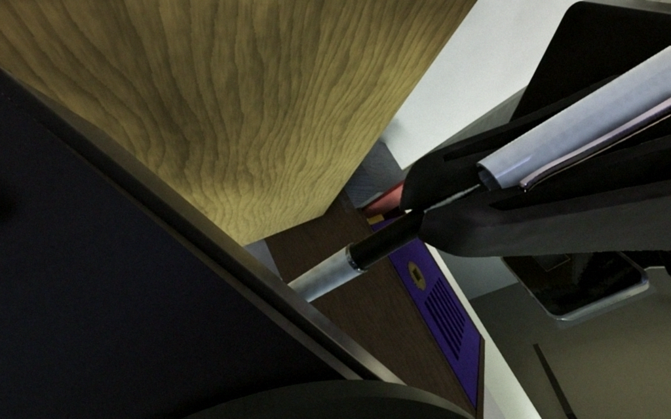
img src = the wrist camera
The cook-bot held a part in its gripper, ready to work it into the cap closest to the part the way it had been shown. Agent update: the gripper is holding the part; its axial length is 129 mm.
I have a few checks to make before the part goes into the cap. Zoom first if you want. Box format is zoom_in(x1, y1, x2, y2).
zoom_in(350, 70, 540, 260)
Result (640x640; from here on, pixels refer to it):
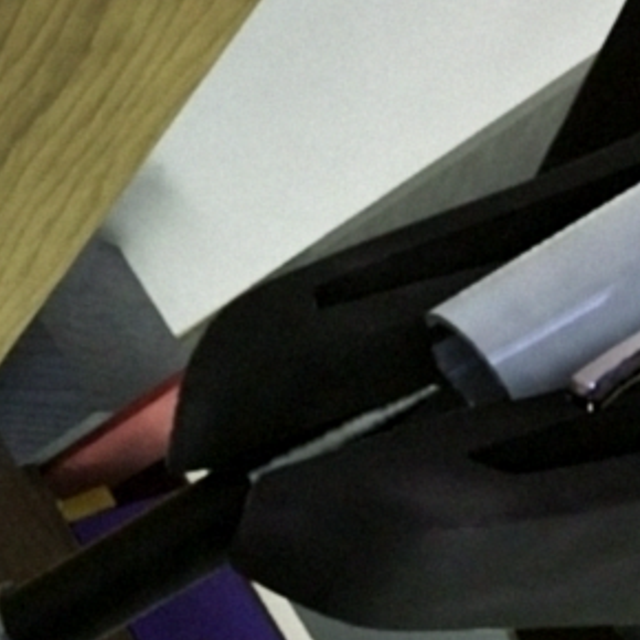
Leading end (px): (439, 386)
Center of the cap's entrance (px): (466, 370)
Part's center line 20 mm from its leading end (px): (185, 537)
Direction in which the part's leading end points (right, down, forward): [0.69, -0.53, -0.49]
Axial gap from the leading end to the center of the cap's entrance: 2 mm
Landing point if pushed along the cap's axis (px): (470, 368)

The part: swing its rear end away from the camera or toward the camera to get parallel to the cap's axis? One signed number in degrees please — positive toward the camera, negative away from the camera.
15

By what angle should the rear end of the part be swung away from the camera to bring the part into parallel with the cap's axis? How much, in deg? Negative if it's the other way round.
-15

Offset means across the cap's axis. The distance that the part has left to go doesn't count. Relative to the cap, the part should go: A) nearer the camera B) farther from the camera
B

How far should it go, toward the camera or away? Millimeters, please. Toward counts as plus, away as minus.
-1 mm
